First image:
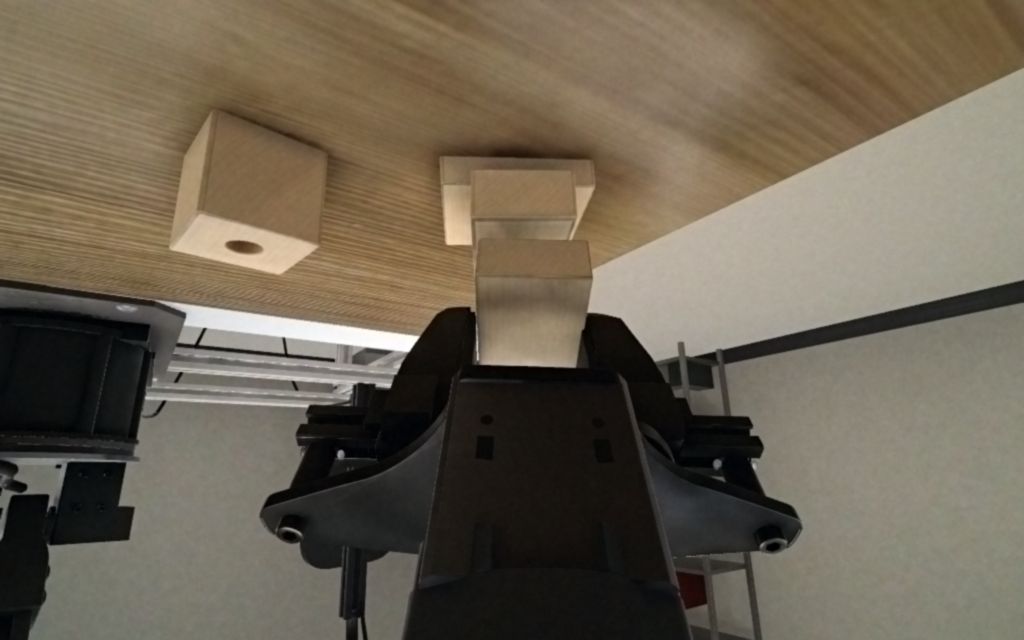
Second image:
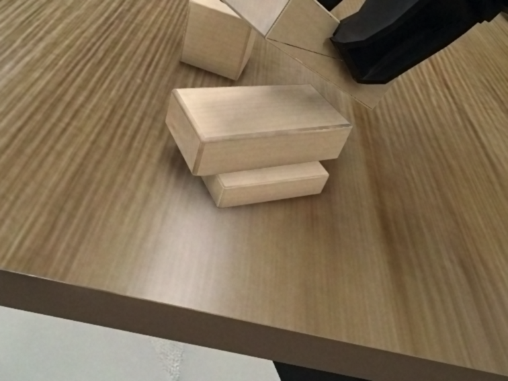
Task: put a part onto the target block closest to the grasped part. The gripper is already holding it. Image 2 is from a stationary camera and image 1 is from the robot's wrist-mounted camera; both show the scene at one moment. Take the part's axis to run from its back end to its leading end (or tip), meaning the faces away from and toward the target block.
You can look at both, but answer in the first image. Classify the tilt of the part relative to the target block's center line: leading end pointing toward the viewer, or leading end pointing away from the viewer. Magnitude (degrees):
away, 26°
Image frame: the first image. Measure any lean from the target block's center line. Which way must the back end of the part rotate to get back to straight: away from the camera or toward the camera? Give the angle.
Away from the camera, 26°
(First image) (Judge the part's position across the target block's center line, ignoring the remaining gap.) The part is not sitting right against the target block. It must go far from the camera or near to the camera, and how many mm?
Far from the camera, by 5 mm.
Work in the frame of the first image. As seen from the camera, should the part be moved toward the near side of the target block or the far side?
far
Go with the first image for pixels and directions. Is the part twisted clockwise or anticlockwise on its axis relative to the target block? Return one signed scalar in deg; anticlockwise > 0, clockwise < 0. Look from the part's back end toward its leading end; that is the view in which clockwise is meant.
1
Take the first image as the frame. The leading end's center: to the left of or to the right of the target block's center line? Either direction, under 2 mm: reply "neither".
right
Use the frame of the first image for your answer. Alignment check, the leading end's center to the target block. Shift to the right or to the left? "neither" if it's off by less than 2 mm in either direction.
left
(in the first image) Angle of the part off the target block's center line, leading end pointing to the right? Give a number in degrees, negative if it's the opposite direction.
1
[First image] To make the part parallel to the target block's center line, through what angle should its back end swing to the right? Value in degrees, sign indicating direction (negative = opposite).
1
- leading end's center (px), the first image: [528, 316]
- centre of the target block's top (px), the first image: [518, 262]
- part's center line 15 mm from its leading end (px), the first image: [529, 355]
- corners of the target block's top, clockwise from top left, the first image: [469, 219], [578, 218], [553, 293], [475, 294]
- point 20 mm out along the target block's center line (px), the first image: [520, 321]
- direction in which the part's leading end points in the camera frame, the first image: [0.01, -0.73, 0.68]
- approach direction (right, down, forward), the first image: [-0.02, -0.96, 0.28]
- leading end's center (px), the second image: [299, 58]
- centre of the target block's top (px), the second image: [265, 107]
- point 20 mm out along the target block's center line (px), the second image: [282, 55]
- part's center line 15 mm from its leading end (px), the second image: [328, 18]
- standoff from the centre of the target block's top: 20 mm
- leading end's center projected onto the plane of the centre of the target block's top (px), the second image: [281, 109]
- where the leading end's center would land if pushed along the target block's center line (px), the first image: [526, 255]
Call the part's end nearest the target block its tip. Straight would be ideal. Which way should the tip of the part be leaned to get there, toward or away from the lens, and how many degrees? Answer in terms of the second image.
Away from the lens, 20°
